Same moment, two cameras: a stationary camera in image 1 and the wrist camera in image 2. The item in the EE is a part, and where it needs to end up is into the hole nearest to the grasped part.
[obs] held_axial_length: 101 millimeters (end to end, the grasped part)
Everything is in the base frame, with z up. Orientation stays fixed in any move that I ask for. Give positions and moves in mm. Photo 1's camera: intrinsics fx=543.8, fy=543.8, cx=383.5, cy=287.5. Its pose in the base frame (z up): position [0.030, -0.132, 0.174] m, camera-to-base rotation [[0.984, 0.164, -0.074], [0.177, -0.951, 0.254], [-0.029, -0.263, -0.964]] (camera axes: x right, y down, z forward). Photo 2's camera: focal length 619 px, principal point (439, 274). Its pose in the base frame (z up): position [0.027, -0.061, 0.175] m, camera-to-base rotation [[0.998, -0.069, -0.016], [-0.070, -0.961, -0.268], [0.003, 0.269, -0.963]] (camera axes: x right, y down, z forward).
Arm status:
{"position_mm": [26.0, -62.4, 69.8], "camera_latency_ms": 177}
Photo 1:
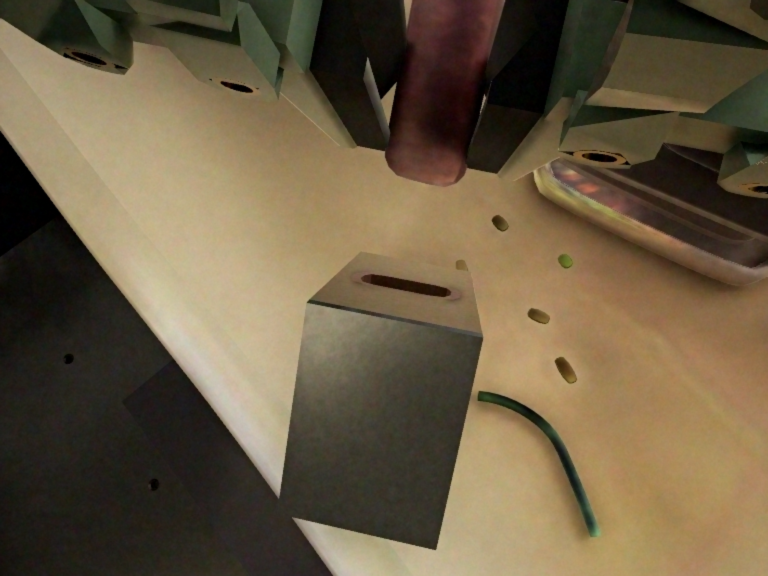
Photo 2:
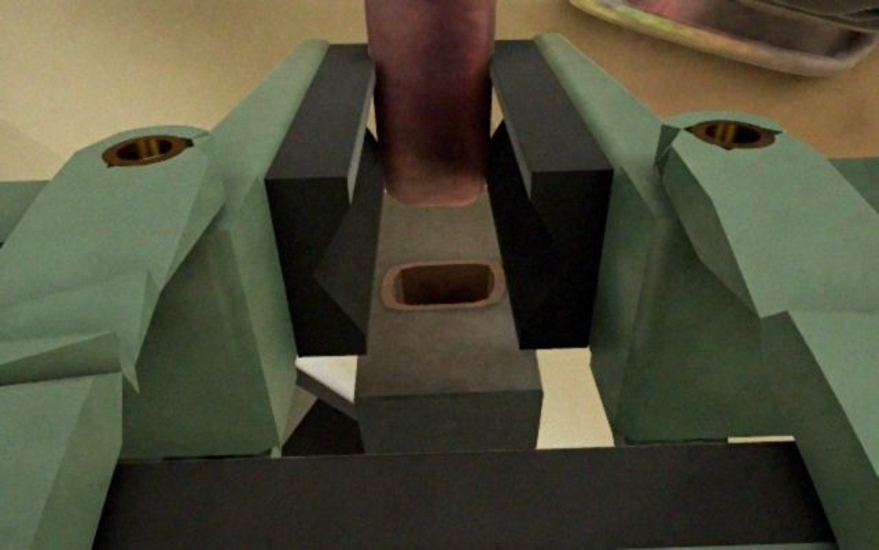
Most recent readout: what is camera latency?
177 ms
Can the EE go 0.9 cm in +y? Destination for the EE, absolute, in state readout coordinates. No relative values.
[26.0, -53.4, 69.8]
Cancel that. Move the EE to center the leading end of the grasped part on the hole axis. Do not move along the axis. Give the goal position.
[26.2, -61.2, 67.5]
